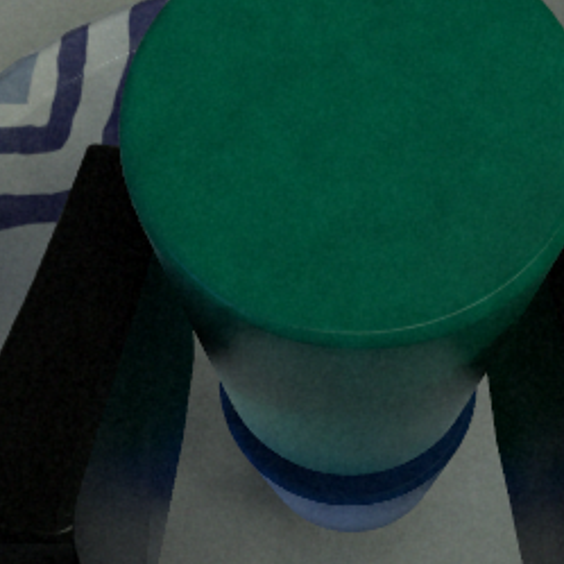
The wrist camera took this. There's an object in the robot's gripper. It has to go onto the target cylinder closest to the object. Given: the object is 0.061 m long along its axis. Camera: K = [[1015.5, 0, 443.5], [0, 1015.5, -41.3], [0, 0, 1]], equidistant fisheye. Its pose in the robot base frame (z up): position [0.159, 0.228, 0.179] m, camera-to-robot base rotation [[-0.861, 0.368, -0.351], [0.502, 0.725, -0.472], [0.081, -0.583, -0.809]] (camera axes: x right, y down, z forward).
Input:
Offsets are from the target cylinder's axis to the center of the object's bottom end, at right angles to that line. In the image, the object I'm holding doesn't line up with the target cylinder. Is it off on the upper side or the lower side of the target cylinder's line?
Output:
upper
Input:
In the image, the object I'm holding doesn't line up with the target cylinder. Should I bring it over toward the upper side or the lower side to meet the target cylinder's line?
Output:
lower
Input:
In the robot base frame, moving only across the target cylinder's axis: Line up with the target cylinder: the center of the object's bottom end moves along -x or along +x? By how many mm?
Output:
+x, 1.3 mm
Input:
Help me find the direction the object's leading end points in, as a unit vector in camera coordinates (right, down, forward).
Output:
[-0.10, 0.58, 0.81]
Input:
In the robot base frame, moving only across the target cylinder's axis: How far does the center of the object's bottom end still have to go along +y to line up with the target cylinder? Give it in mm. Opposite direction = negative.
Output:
+2.3
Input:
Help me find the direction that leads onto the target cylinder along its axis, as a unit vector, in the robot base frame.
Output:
[0.00, 0.00, -1.00]
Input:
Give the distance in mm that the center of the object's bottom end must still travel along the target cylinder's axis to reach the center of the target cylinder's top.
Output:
Can't tell exactly when looking along the axis: probably 0 to 5 mm. A side view would settle it.
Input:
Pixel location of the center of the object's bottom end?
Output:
[347, 352]
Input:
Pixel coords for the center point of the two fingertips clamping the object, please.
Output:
[351, 264]
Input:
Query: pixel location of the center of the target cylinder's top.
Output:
[347, 377]
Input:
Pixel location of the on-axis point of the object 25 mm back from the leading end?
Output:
[350, 288]
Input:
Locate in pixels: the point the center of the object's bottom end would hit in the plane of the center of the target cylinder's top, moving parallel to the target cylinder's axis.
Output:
[348, 355]
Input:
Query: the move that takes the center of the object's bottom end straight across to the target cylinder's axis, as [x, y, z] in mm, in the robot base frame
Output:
[1.3, 2.3, 0.0]
